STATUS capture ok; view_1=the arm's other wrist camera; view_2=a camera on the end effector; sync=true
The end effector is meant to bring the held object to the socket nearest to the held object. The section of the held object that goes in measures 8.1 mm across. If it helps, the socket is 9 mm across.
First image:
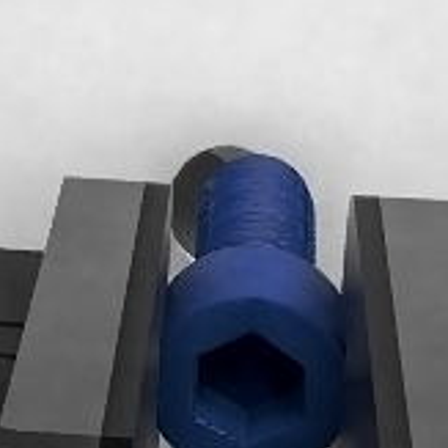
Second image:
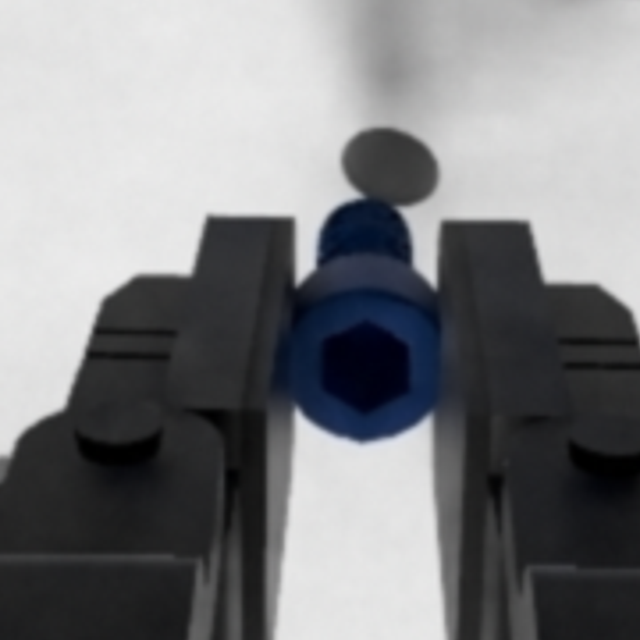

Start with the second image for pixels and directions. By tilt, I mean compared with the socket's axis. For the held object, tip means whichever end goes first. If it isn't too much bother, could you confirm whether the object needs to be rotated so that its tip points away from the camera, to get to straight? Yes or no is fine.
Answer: No
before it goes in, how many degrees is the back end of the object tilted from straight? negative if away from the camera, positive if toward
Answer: +25°
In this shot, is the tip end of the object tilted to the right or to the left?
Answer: It's tilted to the left.
